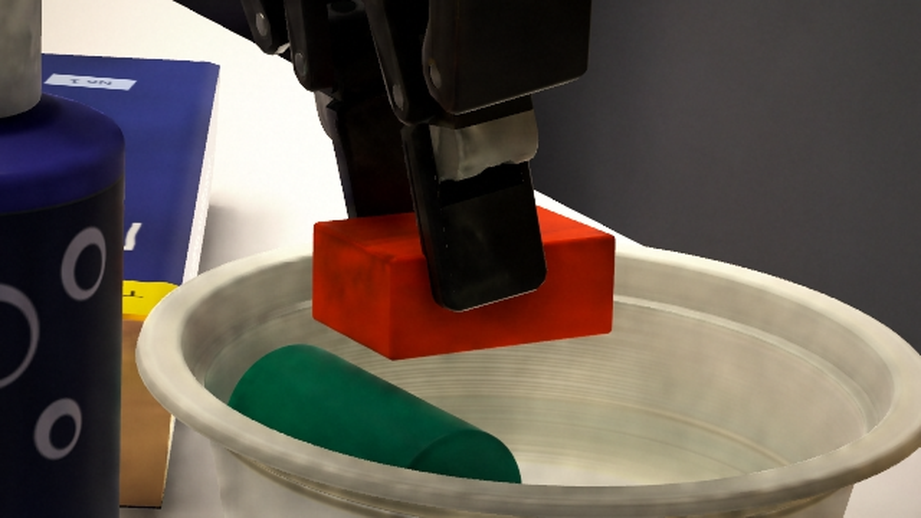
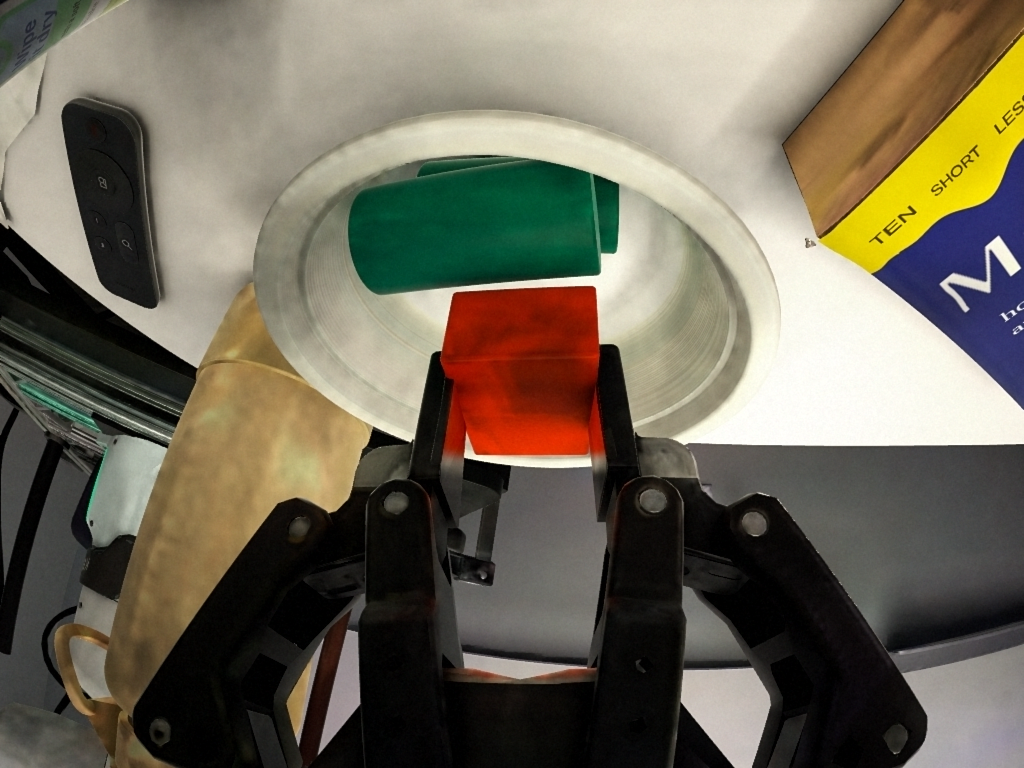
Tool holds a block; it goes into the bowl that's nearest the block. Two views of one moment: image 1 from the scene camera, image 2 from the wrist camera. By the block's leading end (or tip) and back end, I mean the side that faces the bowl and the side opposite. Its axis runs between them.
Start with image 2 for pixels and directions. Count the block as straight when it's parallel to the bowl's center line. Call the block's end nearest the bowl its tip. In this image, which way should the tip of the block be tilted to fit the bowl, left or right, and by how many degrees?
Right, 4 degrees
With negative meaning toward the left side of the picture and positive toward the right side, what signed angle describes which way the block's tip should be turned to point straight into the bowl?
+4°
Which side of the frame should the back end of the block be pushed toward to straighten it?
Left
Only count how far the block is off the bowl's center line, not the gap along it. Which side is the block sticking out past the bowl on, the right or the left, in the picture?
right
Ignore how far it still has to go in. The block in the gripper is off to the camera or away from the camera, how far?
To the camera, 14.0 mm.
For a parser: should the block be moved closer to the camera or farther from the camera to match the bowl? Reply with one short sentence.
It should be moved farther from the camera.
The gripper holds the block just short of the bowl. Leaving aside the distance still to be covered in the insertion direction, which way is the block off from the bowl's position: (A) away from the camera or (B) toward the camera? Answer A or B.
B
